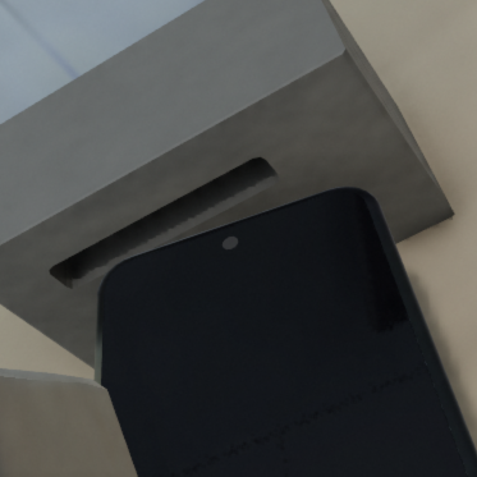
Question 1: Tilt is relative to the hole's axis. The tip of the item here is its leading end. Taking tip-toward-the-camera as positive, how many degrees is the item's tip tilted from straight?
-8 degrees
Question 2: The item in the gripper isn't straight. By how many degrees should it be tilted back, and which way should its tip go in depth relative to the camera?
8°, tip toward the camera
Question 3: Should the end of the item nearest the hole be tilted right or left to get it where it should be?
left
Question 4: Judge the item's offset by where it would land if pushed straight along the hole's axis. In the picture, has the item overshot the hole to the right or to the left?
It has overshot to the right.
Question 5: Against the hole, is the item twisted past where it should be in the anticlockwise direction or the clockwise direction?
clockwise
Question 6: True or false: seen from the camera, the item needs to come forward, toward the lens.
False
